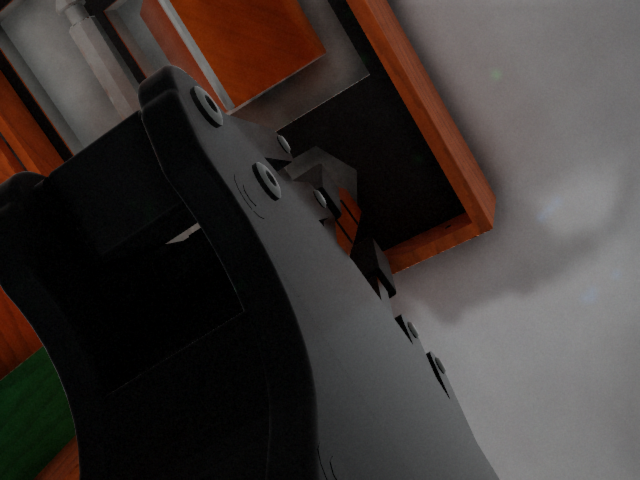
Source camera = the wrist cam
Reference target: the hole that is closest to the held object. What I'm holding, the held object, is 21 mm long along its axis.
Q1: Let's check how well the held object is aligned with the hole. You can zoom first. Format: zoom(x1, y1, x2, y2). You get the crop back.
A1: zoom(190, 80, 440, 330)
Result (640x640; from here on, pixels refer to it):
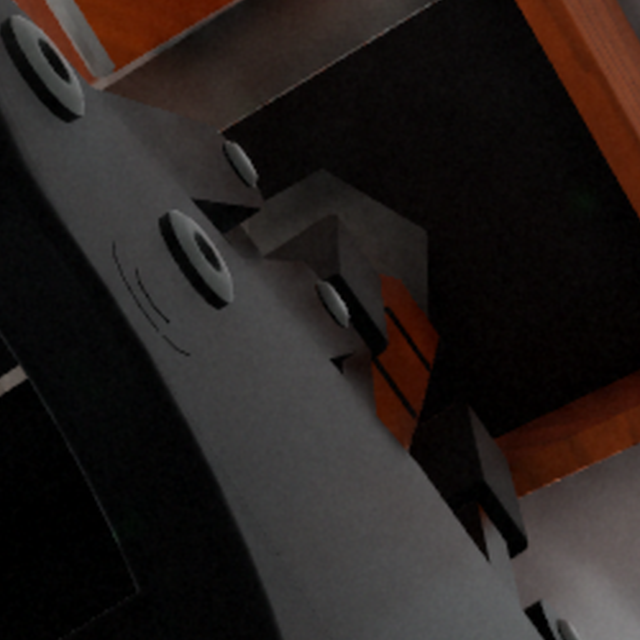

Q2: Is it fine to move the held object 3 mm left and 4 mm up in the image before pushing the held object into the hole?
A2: Not yet. Tilt the held object's rear end 5 deg left and 7 deg up in the image, pivoting on its leading end. Then make that move, and push it straight in.

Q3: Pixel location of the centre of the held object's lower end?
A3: (349, 342)

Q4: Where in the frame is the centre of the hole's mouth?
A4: (327, 284)

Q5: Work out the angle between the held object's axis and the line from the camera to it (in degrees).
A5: 30 deg

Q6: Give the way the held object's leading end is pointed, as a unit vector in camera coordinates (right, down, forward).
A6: [0.18, -0.49, 0.85]

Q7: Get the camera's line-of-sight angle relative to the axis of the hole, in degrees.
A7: 24 deg

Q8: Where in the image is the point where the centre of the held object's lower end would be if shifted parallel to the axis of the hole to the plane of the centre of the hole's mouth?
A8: (354, 334)
